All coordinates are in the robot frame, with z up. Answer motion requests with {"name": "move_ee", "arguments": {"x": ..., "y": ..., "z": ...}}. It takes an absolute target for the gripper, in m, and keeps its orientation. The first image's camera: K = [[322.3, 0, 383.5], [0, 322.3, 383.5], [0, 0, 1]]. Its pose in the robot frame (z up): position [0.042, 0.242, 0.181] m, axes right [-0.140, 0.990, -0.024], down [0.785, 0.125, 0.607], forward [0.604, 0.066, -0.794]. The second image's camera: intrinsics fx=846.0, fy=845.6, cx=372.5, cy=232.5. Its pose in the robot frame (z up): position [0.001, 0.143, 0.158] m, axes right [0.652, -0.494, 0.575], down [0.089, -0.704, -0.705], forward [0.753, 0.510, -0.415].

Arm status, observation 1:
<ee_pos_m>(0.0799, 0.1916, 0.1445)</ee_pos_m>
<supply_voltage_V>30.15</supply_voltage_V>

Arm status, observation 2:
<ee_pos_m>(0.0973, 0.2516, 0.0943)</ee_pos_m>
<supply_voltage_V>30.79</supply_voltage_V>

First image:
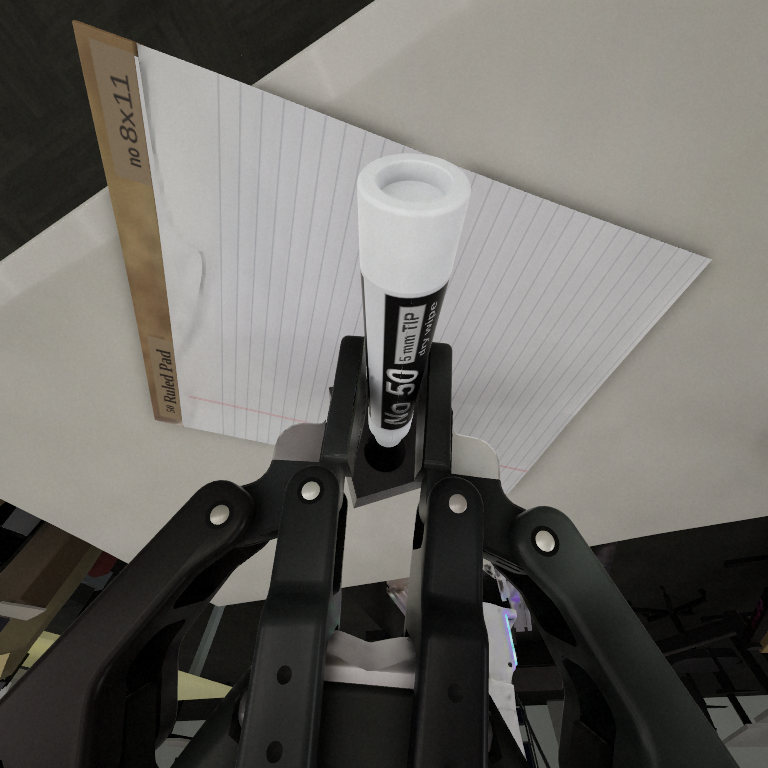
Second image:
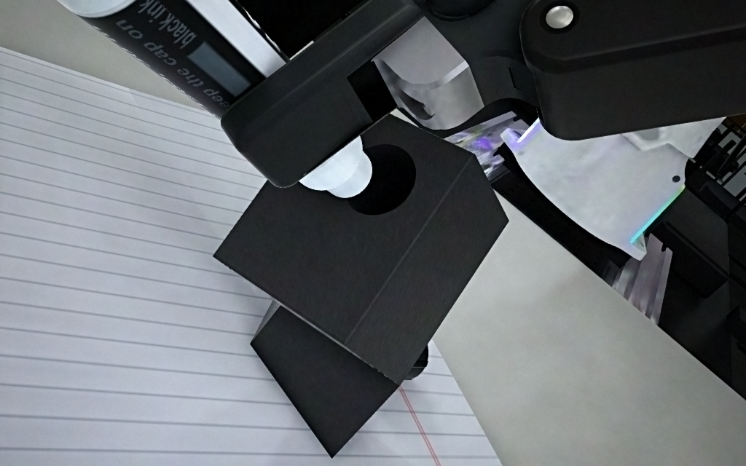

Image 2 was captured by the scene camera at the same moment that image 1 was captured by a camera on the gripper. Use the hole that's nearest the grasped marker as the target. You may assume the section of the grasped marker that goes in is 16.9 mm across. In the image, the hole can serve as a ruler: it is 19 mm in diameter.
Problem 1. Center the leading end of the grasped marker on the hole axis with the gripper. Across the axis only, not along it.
{"name": "move_ee", "arguments": {"x": 0.0994, "y": 0.2517, "z": 0.0986}}

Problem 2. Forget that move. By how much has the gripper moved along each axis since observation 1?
(0.0174, 0.0600, -0.0502)

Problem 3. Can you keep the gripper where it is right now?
{"name": "move_ee", "arguments": {"x": 0.0973, "y": 0.2516, "z": 0.0943}}
